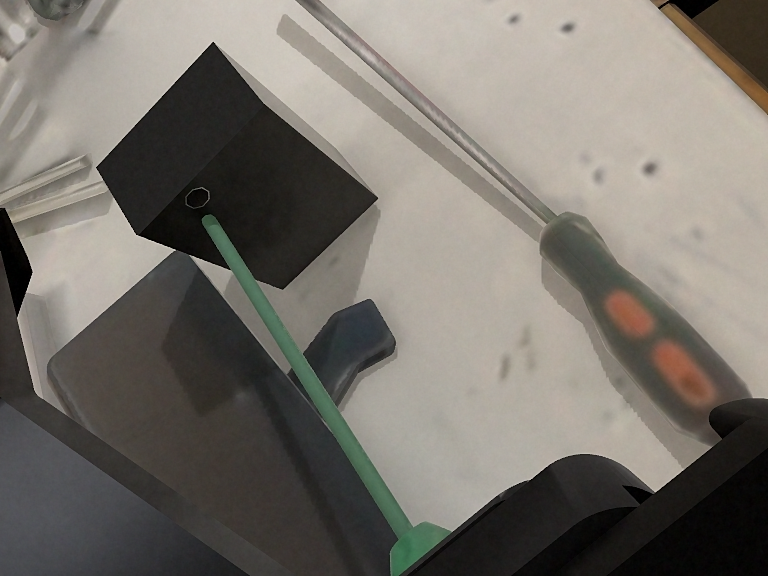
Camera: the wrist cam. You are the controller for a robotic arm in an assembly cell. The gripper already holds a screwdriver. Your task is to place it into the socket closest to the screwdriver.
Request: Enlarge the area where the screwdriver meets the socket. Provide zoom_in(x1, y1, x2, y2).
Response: zoom_in(160, 160, 280, 280)
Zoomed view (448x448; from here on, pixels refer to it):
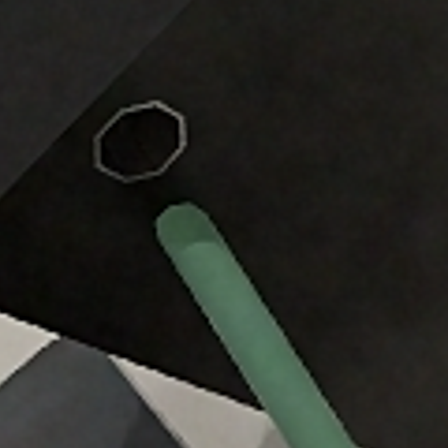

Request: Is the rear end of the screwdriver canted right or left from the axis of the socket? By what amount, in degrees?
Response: 1.3° left

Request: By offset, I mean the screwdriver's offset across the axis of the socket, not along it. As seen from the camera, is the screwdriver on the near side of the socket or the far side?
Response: far

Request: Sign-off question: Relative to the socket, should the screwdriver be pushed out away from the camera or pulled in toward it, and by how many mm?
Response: In toward the camera, 9.8 mm

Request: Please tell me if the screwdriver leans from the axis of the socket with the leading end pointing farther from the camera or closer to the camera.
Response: farther

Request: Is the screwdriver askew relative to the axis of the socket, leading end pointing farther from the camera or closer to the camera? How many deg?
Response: 10.6° farther
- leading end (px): (182, 224)
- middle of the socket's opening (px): (141, 142)
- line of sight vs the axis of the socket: 50.0°
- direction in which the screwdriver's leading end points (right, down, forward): [-0.52, -0.64, 0.57]
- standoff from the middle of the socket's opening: 2.1 mm
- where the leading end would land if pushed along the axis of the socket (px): (171, 208)
